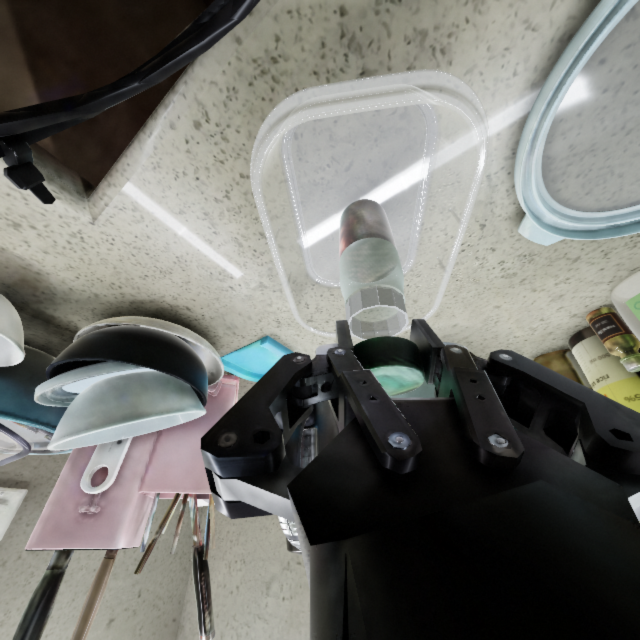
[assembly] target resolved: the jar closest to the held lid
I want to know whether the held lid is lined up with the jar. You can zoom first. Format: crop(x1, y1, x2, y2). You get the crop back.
crop(300, 290, 440, 430)
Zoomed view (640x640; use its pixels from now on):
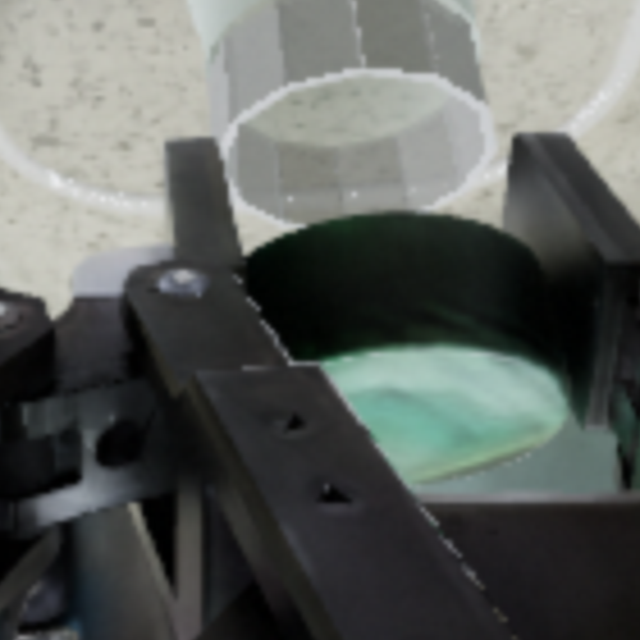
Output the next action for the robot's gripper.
Move the held lid 0.0085 m towards the camera. Then push it straight on.
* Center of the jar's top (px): (354,157)
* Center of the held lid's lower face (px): (375,299)
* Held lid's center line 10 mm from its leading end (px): (386,370)
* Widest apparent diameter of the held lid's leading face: 333 px
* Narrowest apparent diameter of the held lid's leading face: 164 px
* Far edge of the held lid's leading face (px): (386,372)
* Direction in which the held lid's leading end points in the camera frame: [0.01, -0.80, 0.60]
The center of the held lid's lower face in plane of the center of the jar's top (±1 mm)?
No
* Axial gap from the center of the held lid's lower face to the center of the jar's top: 0.0162 m
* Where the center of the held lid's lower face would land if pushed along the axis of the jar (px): (360,193)
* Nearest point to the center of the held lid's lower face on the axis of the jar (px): (370,265)
